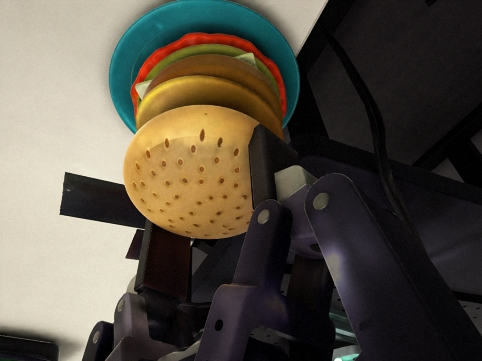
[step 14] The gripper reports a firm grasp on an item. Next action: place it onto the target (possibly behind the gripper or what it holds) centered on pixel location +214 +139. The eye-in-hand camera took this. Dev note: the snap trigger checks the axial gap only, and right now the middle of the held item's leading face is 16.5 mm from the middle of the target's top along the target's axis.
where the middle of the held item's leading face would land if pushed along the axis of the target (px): (207, 145)
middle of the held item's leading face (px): (207, 170)
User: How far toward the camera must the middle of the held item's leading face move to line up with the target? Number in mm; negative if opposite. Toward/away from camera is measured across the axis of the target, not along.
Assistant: 3.3
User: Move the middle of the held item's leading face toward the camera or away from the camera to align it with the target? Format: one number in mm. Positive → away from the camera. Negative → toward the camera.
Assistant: -3.3
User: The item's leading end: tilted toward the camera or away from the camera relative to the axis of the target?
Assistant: away
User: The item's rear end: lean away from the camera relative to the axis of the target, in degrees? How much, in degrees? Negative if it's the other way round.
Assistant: -4
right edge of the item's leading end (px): (284, 173)
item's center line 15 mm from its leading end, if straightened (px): (207, 196)
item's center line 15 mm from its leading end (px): (204, 195)
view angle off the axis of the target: 41°
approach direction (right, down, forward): [-0.07, -0.74, 0.67]
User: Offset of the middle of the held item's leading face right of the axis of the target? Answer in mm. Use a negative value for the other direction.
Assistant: -3.3
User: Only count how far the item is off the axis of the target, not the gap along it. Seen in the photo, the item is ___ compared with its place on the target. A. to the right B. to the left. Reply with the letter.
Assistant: B
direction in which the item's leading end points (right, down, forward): [0.00, -0.69, 0.72]
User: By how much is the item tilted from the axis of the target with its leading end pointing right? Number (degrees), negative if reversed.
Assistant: 5
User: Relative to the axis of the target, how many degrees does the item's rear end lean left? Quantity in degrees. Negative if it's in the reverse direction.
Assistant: 5
